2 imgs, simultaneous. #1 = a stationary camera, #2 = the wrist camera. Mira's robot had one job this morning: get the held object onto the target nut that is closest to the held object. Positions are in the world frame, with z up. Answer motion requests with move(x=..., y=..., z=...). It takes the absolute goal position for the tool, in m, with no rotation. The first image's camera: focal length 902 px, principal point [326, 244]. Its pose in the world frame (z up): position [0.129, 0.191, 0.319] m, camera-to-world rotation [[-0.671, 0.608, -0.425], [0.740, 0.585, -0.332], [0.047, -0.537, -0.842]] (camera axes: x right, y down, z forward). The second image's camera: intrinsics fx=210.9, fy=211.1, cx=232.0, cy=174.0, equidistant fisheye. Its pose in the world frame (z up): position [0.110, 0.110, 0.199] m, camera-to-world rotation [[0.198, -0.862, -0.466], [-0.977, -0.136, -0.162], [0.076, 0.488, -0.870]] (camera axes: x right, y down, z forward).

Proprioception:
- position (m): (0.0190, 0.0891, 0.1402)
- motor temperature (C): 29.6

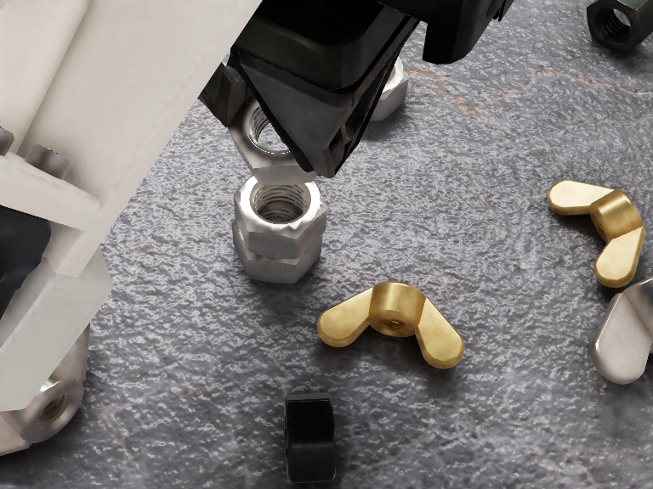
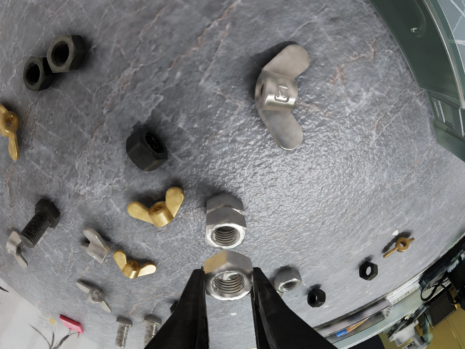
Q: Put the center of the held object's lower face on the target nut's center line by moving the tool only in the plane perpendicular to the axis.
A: move(x=0.0220, y=0.0900, z=0.1402)
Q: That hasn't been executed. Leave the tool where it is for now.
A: move(x=0.0190, y=0.0891, z=0.1402)
